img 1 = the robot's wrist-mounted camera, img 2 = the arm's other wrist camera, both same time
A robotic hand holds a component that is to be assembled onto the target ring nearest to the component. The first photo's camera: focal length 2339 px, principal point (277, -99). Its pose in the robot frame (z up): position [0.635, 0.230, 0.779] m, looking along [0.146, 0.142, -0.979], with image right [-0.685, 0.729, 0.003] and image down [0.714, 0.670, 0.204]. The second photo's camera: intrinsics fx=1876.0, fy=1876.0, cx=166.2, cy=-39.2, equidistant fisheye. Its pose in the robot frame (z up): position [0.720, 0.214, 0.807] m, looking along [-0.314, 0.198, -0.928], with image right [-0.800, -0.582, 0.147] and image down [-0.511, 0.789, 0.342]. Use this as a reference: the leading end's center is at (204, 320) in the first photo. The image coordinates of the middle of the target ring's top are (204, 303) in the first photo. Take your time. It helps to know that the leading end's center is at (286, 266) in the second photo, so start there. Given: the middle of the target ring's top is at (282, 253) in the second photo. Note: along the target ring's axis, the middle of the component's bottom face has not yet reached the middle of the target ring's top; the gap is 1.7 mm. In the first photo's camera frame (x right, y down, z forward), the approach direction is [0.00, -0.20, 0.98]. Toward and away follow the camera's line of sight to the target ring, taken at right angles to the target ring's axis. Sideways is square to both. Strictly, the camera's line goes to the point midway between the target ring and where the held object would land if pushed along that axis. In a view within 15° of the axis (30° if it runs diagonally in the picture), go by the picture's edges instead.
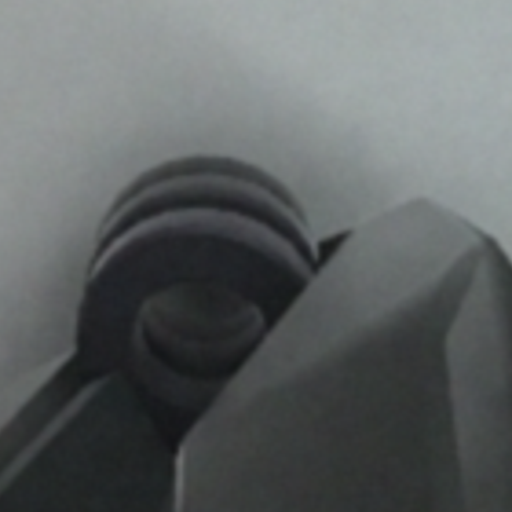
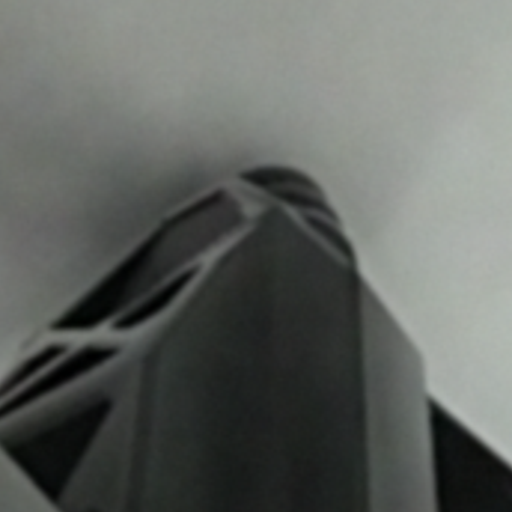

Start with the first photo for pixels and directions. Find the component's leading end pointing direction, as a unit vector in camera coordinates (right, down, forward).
[0.07, -0.24, 0.97]
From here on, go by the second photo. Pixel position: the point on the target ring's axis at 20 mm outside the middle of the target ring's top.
(346, 408)
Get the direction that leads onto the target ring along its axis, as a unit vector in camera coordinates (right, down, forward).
[-0.15, -0.34, 0.93]
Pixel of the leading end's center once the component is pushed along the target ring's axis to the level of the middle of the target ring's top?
(281, 254)
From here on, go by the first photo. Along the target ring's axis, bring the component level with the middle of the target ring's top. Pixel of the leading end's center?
(205, 304)
